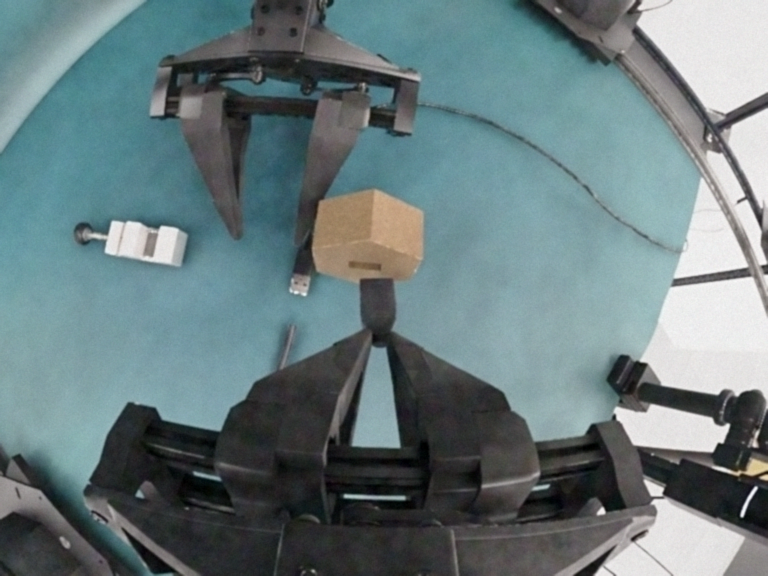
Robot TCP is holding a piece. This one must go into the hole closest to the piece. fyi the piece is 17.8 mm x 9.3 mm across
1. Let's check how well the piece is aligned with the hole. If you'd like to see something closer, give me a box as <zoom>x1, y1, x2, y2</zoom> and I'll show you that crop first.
<zoom>310, 250, 470, 410</zoom>
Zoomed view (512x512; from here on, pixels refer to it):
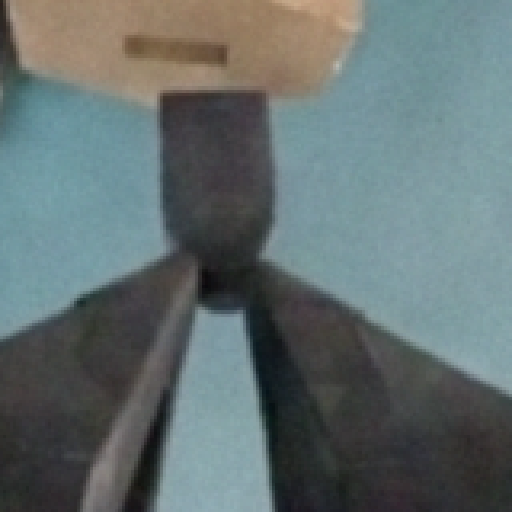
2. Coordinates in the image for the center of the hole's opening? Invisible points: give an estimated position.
(177, 51)
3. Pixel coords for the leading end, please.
(211, 103)
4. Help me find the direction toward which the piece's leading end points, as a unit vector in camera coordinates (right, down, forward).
[-0.06, -0.85, 0.53]
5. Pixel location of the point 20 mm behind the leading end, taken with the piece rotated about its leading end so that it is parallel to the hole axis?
(203, 225)
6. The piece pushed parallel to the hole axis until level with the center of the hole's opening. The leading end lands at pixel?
(216, 41)
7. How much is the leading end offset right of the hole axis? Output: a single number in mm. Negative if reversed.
+6
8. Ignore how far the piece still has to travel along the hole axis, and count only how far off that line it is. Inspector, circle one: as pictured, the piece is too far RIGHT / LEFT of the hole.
Right
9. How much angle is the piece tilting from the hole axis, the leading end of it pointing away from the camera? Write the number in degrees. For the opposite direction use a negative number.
+14.0
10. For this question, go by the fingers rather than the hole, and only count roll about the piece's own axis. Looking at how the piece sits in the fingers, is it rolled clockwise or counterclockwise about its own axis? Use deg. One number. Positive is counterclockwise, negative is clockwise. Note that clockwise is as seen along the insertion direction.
-2.5
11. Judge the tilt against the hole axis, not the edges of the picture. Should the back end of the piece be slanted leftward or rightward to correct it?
It should be slanted leftward.
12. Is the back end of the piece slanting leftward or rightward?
It slants rightward.
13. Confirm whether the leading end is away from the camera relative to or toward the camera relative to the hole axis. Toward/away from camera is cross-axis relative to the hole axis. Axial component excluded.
toward
